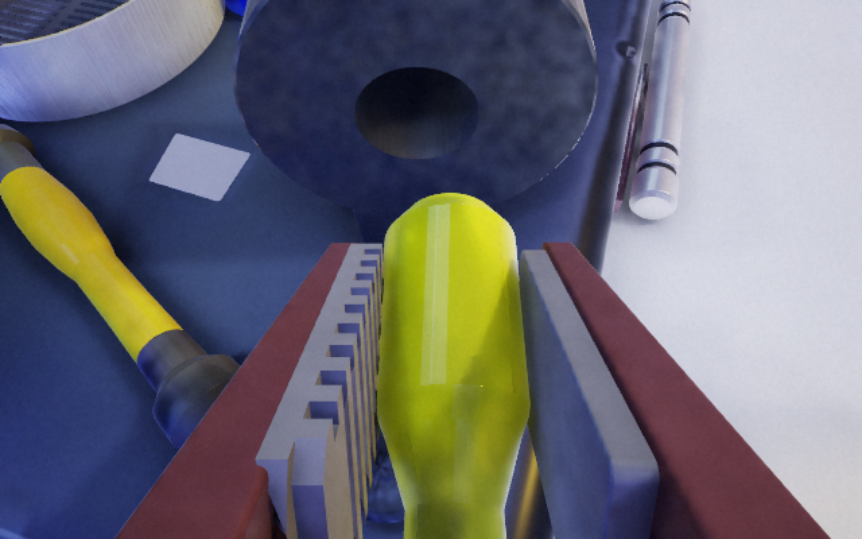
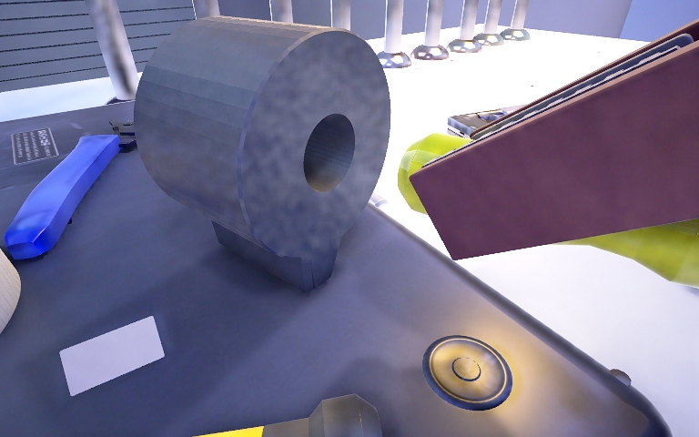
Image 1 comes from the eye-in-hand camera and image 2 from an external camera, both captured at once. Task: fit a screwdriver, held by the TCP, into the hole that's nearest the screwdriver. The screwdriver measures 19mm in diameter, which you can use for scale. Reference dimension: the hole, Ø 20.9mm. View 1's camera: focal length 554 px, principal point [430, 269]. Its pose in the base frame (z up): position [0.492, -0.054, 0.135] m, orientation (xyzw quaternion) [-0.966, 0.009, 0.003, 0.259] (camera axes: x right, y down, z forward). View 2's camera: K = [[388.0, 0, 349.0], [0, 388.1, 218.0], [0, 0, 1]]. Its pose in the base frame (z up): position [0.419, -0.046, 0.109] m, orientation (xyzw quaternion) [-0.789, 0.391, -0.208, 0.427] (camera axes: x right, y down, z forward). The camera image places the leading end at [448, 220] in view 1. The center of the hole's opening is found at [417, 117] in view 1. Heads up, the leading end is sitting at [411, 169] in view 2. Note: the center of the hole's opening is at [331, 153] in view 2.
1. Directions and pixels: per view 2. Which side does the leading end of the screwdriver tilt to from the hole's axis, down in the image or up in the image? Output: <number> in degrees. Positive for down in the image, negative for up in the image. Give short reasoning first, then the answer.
Leading end at [411, 169]
50 mm back along its center line: [666, 235]
If it were straight, that would be at [661, 244]
The difference has a component of 10.3 px up in the image
At about 5.92 px/mm, that's 10.3 / 5.92 = 1.7 mm
Its back end leans asin(1.7 / 50) = 2° that way, so its leading end points down in the image
=> +2
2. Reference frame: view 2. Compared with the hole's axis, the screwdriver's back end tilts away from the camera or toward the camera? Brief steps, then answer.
If it were straight, the screwdriver would be seen about 65° from end-on
It's seen about 63° from end-on
Its back end leans 65 - 63 = 2° toward the camera, so its leading end points away from the camera
=> Toward
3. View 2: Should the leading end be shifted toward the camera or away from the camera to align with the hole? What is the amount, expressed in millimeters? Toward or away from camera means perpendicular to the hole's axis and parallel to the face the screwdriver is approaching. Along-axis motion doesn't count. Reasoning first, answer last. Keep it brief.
View 2: leading end at [411, 169], hole at [331, 153]
View 1: leading end at [448, 220], hole at [417, 117]
Let g be the gap along the axis, d the offset away from view 2's camera, and s the offset downward in view 2
s ≈ -2.3 mm
In view 2 it looks 19.5 mm out along the axis: 0.8 g + 0.59 d + 0.01 s = 19.5
In view 1 it looks 4.6 mm across the axis (right is positive): 0.88 d - 0.47 s = 4.6
Solving: g = 21.5 mm, d = 4.0 mm
=> 4.0 mm toward
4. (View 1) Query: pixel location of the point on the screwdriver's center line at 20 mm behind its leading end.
[451, 343]
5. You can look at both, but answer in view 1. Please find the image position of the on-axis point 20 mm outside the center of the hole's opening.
[417, 214]
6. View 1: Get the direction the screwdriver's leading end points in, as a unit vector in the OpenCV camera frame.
[0.00, -0.84, 0.54]
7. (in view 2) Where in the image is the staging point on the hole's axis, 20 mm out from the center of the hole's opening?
[396, 174]
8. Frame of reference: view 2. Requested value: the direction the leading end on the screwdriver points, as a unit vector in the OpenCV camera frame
[-0.78, -0.30, 0.54]
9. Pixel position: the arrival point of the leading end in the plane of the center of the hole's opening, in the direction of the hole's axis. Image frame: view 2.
[342, 148]
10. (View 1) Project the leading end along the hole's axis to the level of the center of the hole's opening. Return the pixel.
[444, 116]
